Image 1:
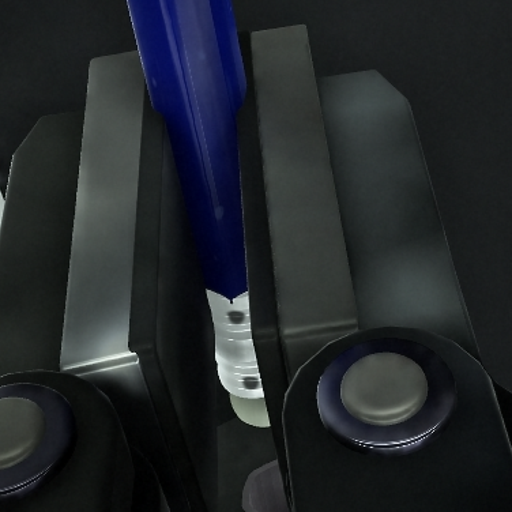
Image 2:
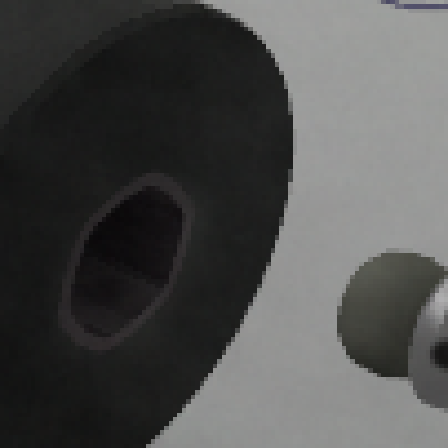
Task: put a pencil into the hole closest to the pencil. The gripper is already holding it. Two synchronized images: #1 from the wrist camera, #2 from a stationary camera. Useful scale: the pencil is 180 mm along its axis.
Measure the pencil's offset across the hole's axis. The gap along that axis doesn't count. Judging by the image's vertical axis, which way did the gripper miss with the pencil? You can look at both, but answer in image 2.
Up
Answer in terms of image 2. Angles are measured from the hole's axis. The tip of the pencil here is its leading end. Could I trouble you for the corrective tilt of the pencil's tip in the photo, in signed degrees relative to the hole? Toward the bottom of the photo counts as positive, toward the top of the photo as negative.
-4°
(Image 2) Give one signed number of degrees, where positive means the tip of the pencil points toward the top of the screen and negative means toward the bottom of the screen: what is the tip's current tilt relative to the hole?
-4
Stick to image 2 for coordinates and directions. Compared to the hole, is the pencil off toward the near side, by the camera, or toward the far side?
Toward the near side, 2 mm.
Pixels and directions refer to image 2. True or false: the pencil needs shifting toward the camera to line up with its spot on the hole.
False
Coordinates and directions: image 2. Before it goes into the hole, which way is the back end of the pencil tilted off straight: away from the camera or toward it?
The back end is tilted 3° toward the camera.
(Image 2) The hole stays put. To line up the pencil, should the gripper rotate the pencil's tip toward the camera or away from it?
Rotate the tip 3° toward the camera.
